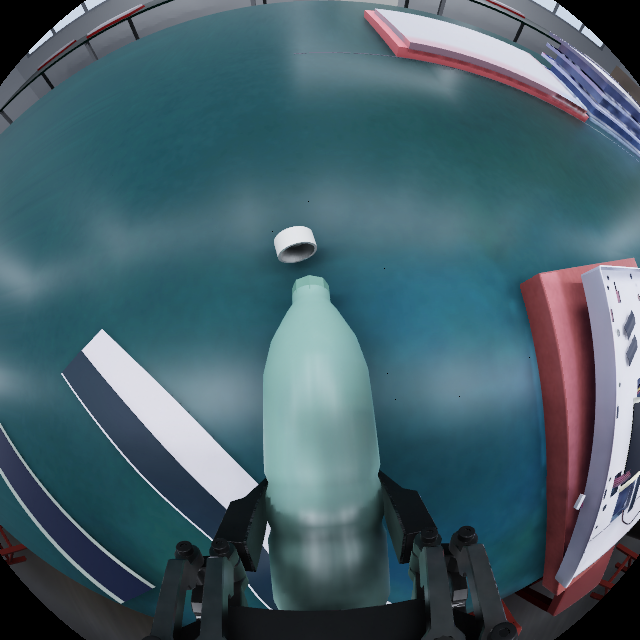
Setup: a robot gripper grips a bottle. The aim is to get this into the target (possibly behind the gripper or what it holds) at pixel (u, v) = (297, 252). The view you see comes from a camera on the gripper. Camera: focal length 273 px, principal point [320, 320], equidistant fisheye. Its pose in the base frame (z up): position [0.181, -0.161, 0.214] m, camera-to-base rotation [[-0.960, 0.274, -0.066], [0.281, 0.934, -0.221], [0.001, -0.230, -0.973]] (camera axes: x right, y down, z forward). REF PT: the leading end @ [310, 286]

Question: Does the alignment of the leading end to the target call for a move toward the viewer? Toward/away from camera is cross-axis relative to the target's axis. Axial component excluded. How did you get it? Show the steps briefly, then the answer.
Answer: Leading end at [310, 286], target at [297, 252]
Gap along the axis ≈ 31.6 mm
Pushed straight in, it lands at [298, 248]
Its miss has a component of 4.4 px toward the viewer
Scale that way ≈ 0.63 px/mm
Offset = 4.4 / 0.63 = 7.0 mm
So: No
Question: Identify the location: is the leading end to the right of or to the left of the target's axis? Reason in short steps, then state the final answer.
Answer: Leading end at [310, 286], target at [297, 252]
Gap along the axis ≈ 31.6 mm
Pushed straight in, it lands at [298, 248]
Its miss has a component of 2.4 px to the right
Scale that way ≈ 1.36 px/mm
Offset = 2.4 / 1.36 = 1.8 mm
So: Right
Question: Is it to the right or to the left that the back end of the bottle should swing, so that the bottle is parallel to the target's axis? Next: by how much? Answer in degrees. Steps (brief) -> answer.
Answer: Leading end at [310, 286]
50 mm back along its center line: [314, 354]
If it were straight, that would be at [331, 357]
The difference has a component of 15.0 px to the left
At about 1.61 px/mm, that's 15.0 / 1.61 = 9.3 mm
Its back end leans asin(9.3 / 50) = 11° that way, so its leading end points to the right
So: 11 deg right
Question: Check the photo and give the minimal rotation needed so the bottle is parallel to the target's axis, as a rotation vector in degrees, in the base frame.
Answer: [-17, 0, 12]
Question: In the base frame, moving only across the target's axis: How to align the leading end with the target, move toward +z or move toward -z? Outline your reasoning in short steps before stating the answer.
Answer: Move to the right ≈ -1.8 mm, along [-1.00, 0.00, 0.06]
Move away from the viewer ≈ 7.1 mm, along [-0.06, 0.00, -1.00]
z: -1.8 × 0.06 + 7.1 × -1.0 = -7.2 mm
So: -z
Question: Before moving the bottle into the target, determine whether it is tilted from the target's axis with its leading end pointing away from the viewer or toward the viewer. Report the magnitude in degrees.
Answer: 18 deg away
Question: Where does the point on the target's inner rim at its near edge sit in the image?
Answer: [295, 244]
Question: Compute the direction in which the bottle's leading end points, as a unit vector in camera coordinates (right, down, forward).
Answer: [-0.07, -0.86, 0.51]
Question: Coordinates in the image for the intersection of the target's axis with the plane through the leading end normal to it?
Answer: [308, 290]
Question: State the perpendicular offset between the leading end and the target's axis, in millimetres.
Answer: 7.3
